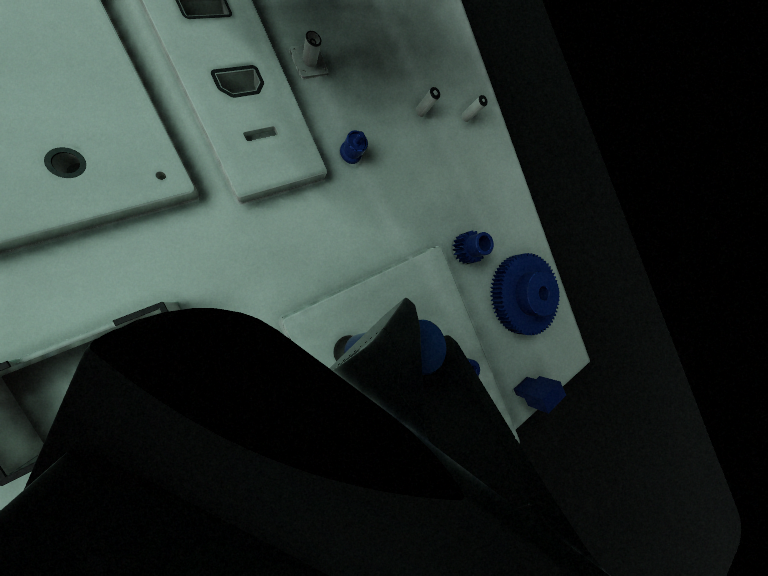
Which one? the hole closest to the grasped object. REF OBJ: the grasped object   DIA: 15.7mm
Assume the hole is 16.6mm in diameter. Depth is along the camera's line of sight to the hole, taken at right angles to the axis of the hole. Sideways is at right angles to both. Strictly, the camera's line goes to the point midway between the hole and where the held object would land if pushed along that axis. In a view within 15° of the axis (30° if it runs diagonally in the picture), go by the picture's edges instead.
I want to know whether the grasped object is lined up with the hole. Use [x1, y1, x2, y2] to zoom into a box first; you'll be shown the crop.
[300, 260, 460, 420]
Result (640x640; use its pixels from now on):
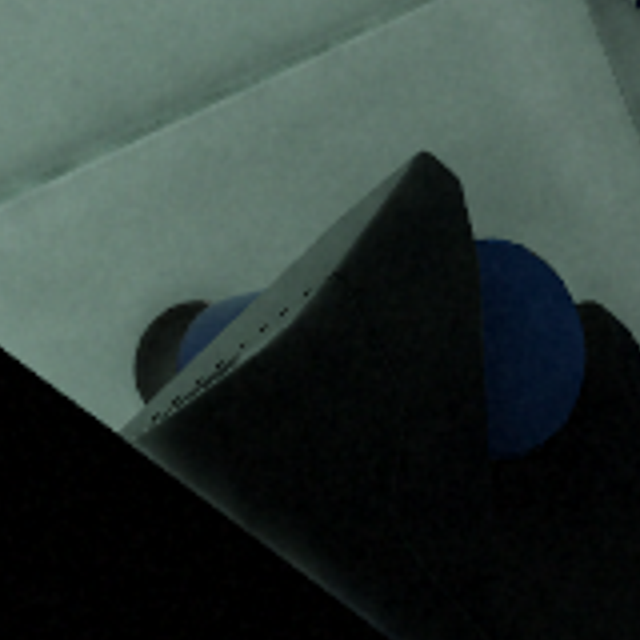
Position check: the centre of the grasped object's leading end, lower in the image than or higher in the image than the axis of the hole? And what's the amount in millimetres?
2.1 mm higher
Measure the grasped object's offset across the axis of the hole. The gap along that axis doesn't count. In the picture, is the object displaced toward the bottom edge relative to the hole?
No
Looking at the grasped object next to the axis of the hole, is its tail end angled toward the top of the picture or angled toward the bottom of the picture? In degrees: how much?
11 deg up
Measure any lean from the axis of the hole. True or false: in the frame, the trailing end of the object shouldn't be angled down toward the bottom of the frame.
False
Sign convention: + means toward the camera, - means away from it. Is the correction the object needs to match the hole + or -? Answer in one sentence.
The correction is -.
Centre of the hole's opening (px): [196, 364]
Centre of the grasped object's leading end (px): [242, 368]
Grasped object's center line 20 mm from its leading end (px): [324, 361]
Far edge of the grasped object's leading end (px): [302, 399]
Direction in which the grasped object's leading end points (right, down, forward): [-0.45, 0.23, 0.86]
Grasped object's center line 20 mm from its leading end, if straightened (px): [310, 401]
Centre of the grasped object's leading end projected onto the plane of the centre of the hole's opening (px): [169, 332]
